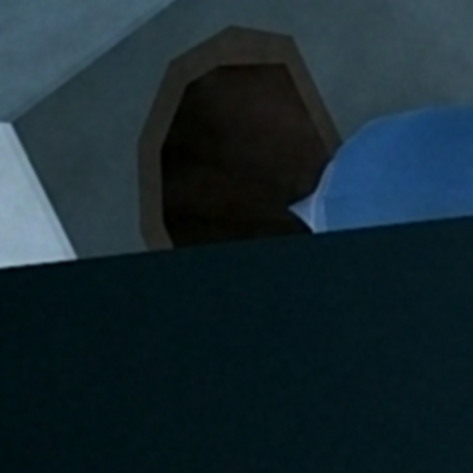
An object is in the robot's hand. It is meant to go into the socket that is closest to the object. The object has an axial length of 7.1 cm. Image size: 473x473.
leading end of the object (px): [288, 207]
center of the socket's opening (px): [255, 182]
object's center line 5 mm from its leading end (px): [348, 214]
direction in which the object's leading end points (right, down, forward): [-0.86, -0.07, 0.51]
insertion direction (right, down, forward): [-0.82, 0.00, 0.57]
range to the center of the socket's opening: 15.8 cm
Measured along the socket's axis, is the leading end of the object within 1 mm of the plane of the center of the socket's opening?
no
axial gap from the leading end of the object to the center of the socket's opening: 7.2 mm
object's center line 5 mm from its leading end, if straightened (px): [344, 208]
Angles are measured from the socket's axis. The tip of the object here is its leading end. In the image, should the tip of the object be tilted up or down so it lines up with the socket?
down
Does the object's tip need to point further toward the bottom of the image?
Yes
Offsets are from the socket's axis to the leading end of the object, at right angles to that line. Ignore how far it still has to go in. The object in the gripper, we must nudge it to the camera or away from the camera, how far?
Away from the camera, 4.1 mm.
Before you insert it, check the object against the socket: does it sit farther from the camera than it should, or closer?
Closer
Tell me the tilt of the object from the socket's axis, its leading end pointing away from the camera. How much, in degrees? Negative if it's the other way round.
-4
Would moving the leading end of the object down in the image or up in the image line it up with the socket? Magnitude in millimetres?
up, 1.6 mm
